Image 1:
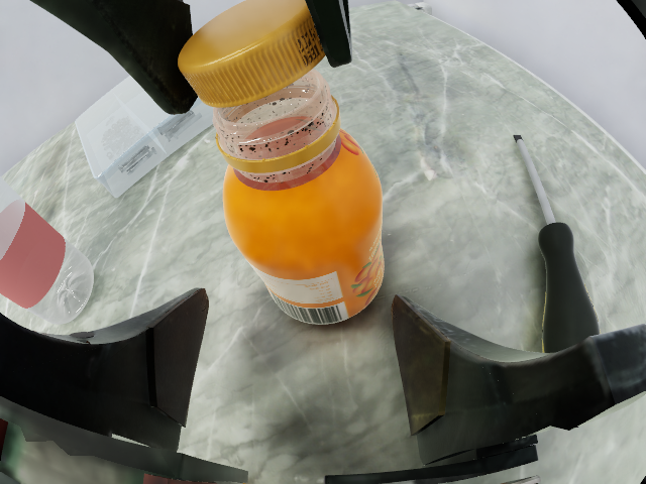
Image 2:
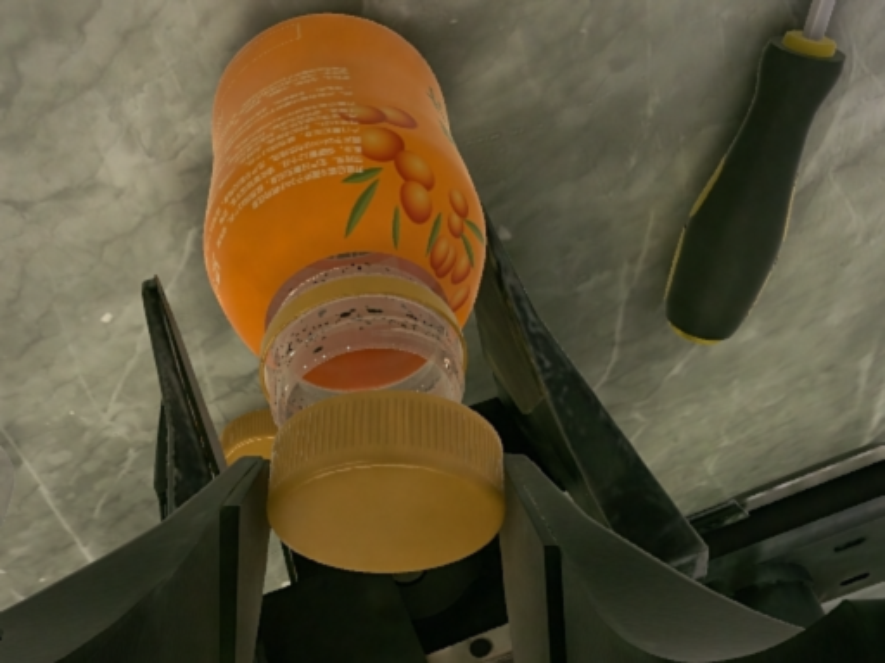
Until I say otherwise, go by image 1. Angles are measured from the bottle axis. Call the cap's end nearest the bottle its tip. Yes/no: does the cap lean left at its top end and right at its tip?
yes
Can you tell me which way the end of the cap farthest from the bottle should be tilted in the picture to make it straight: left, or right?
Right
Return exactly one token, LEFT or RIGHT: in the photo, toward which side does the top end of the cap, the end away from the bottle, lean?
LEFT
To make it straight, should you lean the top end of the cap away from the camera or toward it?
away
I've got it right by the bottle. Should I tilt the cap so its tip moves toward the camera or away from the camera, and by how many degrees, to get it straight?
Tip toward the camera, 4°
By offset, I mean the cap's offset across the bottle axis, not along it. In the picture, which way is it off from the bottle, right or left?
right
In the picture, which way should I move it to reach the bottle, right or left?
left
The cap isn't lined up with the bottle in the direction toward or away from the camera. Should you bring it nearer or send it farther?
Farther
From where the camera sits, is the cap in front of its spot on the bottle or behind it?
in front
